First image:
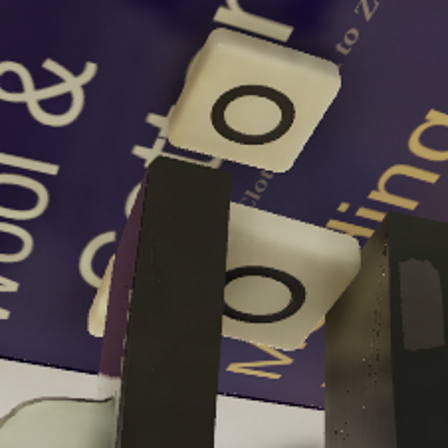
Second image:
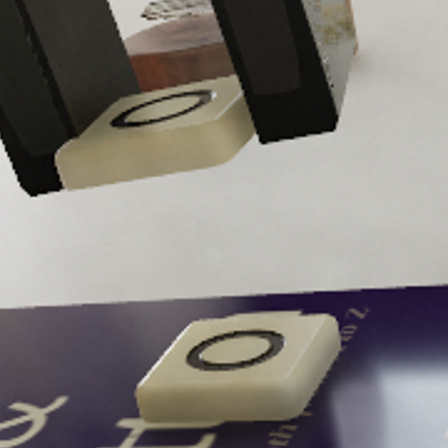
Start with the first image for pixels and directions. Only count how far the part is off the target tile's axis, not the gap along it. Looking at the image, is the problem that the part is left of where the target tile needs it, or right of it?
It's left of it.
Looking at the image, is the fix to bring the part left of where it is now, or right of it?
The fix is to bring it right.
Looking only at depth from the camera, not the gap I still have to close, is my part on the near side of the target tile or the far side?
It's on the far side.
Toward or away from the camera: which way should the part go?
Toward the camera
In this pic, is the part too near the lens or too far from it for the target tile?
Too far
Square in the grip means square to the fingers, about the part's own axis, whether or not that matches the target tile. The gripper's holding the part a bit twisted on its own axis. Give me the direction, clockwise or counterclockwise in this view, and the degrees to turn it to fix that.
Counterclockwise, 5°
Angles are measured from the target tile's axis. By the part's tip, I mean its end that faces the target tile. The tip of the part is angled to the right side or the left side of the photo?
It is angled to the right side.
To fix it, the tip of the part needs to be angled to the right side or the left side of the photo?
It needs to be angled to the left side.
